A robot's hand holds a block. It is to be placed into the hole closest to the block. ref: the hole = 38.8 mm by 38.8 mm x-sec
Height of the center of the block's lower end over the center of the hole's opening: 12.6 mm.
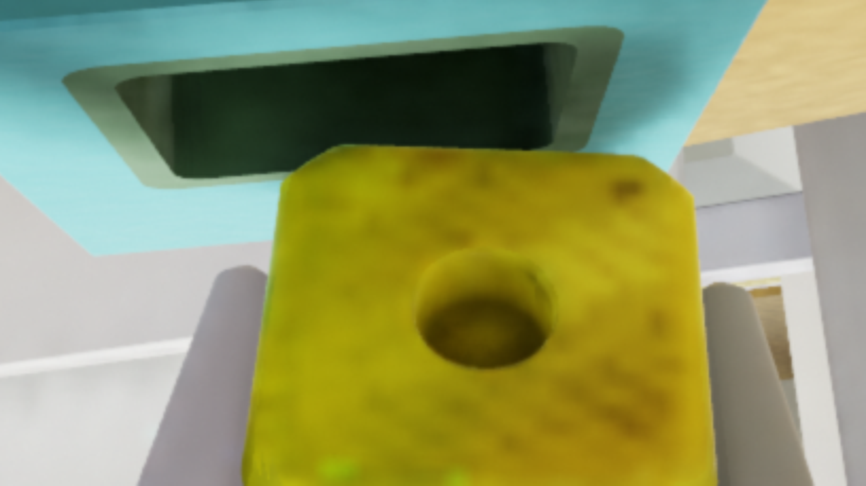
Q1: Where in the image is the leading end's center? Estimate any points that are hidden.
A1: (484, 260)

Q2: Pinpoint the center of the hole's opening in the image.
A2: (357, 118)

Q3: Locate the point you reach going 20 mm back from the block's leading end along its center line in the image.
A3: (479, 441)

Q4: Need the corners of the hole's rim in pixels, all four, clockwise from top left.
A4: (107, 79), (581, 39), (551, 148), (178, 181)

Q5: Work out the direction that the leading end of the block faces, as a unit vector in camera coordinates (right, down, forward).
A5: [0.02, -0.71, 0.71]

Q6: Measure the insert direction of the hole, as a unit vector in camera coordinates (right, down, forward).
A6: [-0.10, -0.95, 0.30]

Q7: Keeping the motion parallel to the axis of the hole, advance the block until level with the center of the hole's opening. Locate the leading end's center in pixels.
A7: (472, 134)

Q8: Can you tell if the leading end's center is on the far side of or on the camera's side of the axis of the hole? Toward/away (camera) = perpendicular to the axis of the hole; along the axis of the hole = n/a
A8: far side

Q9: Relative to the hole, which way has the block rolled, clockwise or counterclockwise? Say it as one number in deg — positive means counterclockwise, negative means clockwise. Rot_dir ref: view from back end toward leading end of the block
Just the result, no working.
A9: -1

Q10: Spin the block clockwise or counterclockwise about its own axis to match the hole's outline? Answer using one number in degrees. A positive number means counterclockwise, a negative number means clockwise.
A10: +1

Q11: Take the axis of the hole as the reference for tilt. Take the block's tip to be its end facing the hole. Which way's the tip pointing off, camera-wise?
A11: Away from the camera.

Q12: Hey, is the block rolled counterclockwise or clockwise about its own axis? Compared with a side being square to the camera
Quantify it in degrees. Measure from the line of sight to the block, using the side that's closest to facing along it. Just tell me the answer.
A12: 0°

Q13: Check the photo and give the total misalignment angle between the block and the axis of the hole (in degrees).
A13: 28°
